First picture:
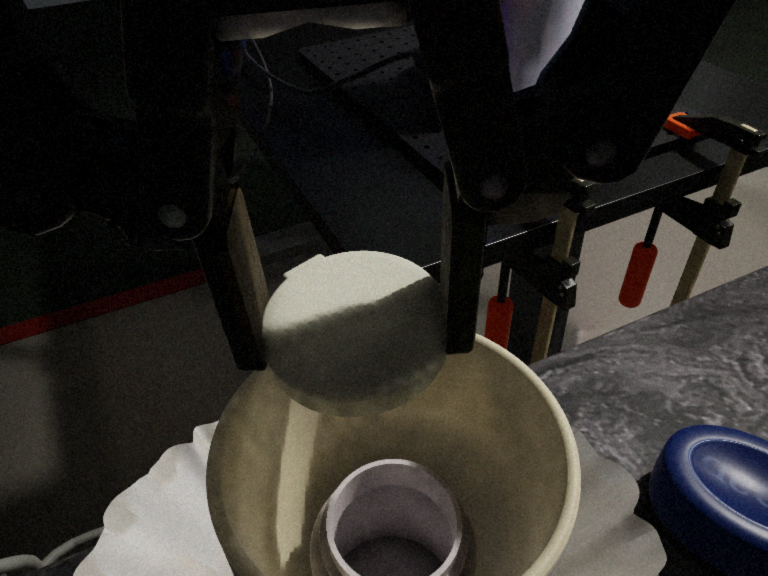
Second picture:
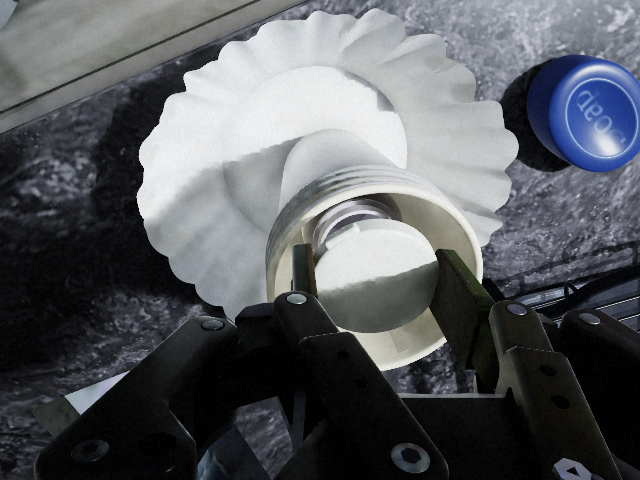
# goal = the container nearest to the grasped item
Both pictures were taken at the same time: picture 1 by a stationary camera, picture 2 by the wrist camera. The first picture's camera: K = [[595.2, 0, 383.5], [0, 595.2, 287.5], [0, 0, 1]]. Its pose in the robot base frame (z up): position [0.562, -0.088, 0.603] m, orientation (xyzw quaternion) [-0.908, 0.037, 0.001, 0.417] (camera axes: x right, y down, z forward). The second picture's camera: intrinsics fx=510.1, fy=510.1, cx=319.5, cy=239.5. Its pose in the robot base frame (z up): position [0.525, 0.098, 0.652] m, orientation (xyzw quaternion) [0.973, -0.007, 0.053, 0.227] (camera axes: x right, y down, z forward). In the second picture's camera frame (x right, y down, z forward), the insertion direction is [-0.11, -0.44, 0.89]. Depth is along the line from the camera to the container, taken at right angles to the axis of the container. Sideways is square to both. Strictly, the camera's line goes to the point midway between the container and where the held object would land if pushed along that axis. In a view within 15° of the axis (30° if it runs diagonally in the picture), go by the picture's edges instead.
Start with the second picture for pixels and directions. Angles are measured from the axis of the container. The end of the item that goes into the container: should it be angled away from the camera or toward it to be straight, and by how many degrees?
Away from the camera, 6°
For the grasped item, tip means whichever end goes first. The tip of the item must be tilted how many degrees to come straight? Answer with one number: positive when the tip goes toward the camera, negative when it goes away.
-6°
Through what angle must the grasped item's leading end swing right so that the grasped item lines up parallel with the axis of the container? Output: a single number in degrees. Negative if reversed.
-5
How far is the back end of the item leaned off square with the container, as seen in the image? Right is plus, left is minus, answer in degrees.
-5°
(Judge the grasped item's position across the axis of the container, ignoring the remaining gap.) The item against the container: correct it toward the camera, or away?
away
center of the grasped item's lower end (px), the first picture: [357, 336]
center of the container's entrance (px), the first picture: [392, 441]
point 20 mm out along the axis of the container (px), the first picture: [390, 385]
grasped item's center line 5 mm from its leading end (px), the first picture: [355, 323]
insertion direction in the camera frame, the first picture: [0.03, 0.76, 0.65]
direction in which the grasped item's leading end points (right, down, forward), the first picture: [0.07, 0.67, 0.74]
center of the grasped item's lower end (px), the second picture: [372, 272]
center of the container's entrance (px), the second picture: [377, 288]
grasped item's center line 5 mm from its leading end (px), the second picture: [374, 281]
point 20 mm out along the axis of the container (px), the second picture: [388, 317]
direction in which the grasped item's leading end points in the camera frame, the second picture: [-0.06, -0.55, 0.83]
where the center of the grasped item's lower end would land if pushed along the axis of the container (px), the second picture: [363, 248]
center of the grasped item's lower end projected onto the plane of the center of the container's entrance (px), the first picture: [362, 385]
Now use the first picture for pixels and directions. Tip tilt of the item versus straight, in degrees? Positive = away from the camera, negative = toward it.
+7°
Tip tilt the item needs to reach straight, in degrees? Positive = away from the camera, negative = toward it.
-7°
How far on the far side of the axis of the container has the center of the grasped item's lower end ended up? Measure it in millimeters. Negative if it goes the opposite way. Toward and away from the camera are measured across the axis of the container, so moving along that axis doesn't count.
+17
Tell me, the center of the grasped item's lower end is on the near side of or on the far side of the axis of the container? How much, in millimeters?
17 mm to the far side
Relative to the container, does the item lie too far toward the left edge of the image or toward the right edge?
It lies too far toward the left edge.
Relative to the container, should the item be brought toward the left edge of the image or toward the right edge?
It should be brought toward the right edge.
